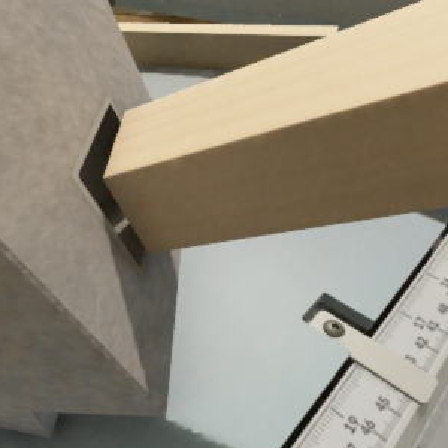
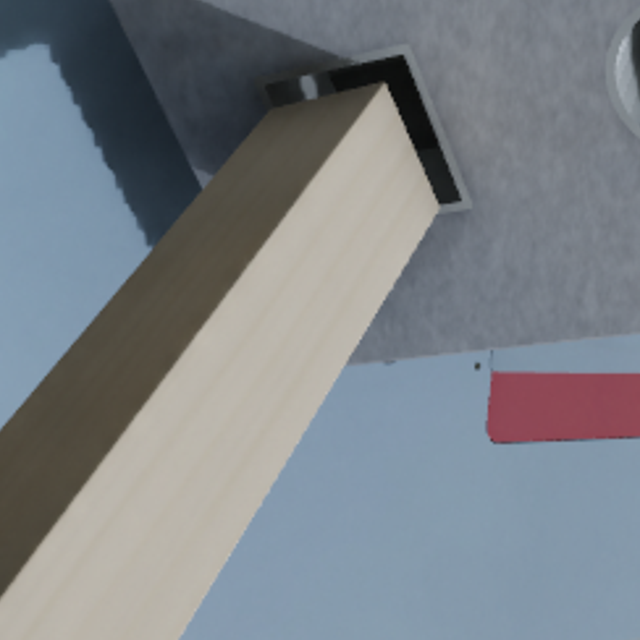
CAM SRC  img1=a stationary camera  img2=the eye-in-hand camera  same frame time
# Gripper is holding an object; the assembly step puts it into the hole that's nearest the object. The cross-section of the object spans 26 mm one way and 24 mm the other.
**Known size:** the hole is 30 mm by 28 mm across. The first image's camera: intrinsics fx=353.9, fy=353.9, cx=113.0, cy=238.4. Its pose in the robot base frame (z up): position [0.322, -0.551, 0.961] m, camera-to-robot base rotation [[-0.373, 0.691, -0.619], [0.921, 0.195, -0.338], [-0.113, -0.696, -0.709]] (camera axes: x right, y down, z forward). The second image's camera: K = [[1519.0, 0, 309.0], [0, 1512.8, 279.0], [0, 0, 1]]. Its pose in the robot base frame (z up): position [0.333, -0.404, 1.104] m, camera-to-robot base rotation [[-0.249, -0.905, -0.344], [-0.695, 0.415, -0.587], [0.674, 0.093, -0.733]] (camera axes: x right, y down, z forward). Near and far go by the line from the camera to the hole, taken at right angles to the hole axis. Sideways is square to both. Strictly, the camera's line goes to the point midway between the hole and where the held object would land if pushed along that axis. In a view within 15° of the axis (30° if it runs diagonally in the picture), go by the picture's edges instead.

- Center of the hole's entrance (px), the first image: [124, 183]
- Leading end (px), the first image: [136, 181]
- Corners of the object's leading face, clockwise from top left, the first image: [124, 110], [160, 183], [148, 254], [101, 179]
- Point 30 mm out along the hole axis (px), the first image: [257, 142]
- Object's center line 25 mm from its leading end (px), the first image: [245, 153]
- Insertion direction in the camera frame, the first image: [-0.87, 0.20, 0.46]
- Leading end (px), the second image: [355, 157]
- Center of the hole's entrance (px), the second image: [363, 143]
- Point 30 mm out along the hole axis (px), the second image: [304, 235]
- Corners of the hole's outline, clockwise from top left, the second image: [263, 85], [403, 54], [462, 201], [326, 223]
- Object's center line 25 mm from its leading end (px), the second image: [301, 232]
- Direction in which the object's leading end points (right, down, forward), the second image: [0.38, -0.56, 0.74]
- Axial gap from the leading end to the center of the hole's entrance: 2.1 mm
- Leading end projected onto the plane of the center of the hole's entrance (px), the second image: [358, 151]
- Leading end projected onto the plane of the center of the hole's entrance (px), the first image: [128, 184]
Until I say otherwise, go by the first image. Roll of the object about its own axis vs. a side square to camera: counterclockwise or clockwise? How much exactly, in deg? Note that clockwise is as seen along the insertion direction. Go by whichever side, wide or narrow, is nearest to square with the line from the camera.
35 deg counterclockwise
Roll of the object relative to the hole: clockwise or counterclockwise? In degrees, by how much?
2 deg counterclockwise
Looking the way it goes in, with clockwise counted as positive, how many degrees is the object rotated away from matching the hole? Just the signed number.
-2
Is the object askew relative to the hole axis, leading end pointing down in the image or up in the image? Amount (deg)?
2 deg up
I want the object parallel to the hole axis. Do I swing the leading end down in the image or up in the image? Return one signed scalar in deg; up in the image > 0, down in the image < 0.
-2
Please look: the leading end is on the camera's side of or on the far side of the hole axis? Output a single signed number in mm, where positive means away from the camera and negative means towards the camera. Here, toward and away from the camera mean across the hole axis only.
2.1
